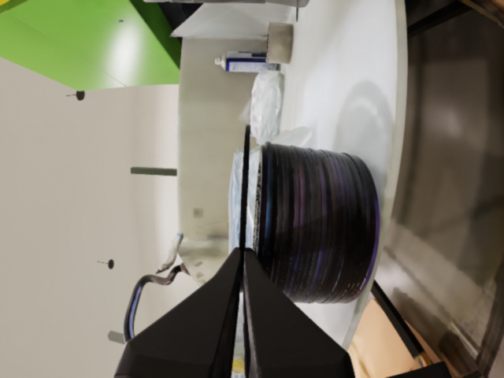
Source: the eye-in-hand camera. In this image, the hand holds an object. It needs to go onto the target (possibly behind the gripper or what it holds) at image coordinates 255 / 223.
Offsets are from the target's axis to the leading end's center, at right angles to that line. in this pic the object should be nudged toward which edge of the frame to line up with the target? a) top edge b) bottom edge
b

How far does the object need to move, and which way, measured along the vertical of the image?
8.7 mm toward the bottom
